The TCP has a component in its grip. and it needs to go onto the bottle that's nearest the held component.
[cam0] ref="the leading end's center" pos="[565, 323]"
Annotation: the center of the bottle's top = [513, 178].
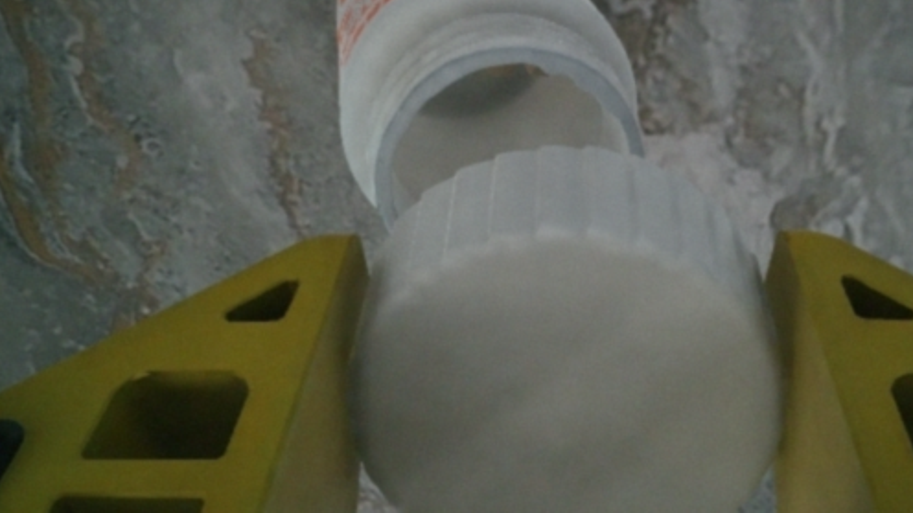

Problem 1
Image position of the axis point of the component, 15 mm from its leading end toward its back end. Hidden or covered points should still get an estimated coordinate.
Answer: [565, 418]
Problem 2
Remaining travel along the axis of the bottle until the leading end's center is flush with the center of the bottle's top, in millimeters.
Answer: 35.0 mm
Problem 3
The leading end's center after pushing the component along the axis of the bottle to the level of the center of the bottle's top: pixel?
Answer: [515, 184]
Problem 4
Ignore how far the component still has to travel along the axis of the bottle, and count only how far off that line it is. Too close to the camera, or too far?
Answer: Too far.
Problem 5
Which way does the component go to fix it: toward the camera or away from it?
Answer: Toward the camera, 0.9 mm.
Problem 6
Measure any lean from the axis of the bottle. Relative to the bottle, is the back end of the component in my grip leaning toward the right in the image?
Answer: No
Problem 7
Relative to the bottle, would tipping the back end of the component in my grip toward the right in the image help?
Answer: Yes
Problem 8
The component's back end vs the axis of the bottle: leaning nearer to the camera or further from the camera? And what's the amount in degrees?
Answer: Further, 1 degree
